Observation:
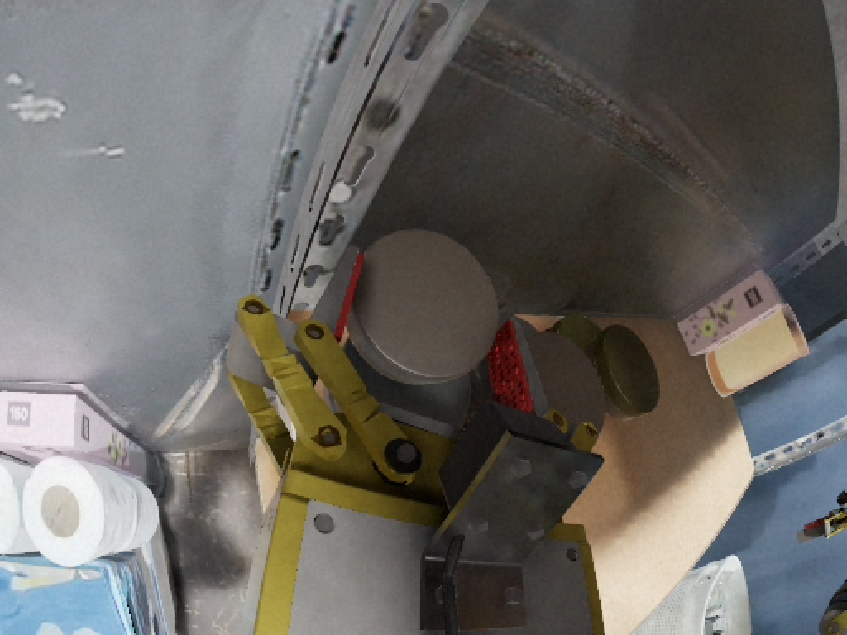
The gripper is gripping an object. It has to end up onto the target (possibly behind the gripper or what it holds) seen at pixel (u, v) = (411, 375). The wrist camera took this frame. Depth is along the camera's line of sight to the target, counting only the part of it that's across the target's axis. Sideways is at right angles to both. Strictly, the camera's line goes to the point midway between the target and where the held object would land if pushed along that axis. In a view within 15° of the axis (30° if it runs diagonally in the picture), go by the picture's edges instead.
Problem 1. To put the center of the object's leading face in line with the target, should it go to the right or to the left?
right

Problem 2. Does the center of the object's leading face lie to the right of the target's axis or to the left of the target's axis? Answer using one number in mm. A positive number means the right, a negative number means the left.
-22.5

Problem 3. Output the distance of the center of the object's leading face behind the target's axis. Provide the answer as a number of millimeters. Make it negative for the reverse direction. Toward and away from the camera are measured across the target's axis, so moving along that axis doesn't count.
+18.2

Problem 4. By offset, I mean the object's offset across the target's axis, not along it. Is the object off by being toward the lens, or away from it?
Away from the lens, 18.2 mm.

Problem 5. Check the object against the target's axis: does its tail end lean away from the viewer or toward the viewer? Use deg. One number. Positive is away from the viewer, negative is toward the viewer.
-10

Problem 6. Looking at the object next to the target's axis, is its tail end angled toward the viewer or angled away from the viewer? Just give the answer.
toward

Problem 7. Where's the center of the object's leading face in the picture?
(412, 314)

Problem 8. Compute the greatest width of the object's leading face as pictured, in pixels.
140 px

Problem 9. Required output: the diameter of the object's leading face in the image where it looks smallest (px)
122 px

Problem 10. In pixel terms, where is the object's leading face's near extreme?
(362, 359)

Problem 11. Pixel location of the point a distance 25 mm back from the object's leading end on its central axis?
(432, 298)

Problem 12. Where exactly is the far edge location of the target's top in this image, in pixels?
(448, 335)

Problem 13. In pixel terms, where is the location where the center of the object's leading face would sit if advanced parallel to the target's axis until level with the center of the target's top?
(401, 327)

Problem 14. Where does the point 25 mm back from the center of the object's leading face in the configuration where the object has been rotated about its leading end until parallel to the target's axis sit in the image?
(434, 289)

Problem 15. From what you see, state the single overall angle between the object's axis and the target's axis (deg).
12°

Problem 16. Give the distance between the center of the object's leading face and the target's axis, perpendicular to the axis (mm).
28.9 mm
